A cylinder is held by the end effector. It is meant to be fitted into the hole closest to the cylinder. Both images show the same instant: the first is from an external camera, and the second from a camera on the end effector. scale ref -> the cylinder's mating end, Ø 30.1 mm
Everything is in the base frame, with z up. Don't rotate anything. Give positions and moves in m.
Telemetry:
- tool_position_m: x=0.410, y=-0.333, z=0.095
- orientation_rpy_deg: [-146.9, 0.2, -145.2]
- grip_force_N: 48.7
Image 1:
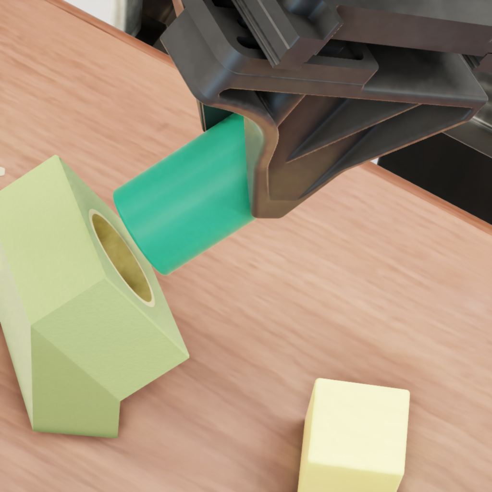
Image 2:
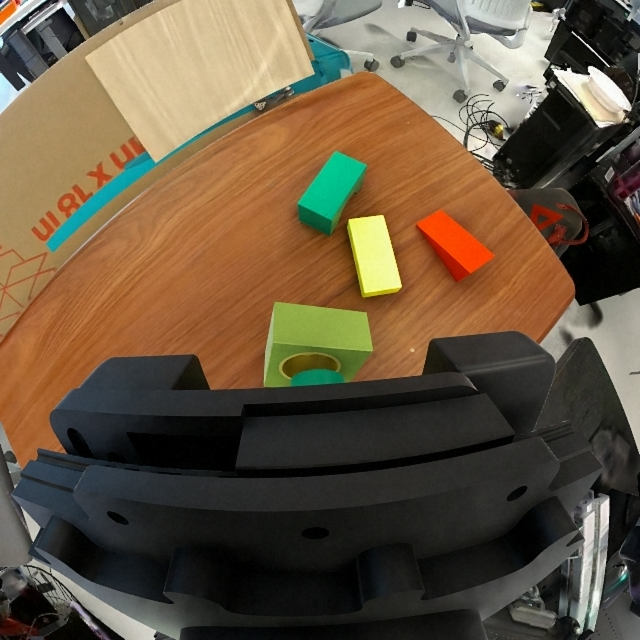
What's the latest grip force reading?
48.7 N

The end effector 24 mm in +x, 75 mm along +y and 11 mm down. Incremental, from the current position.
x=0.024, y=0.075, z=-0.011
